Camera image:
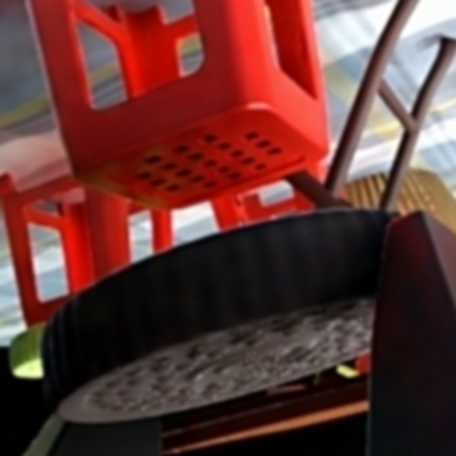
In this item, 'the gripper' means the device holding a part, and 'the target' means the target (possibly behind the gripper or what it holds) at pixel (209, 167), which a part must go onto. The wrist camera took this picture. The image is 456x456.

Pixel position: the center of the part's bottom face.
(238, 287)
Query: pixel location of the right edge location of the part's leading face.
(424, 235)
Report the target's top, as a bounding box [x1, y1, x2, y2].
[56, 99, 340, 216]
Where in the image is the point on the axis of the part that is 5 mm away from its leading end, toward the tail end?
(250, 331)
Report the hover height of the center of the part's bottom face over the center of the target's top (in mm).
17
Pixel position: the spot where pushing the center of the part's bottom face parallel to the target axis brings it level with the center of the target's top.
(212, 151)
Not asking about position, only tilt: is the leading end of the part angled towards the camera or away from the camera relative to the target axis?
away
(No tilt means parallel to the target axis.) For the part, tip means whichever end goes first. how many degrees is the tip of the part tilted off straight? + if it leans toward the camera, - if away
-4°
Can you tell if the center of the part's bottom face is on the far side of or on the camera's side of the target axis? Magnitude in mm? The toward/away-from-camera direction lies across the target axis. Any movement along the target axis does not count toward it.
6 mm to the camera's side
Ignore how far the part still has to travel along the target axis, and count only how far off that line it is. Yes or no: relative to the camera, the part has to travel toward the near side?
No
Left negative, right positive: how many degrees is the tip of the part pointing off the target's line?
-3°
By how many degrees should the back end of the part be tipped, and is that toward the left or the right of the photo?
3°, toward the left.
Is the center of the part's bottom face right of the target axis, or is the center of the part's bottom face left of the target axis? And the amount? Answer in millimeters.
1 mm right
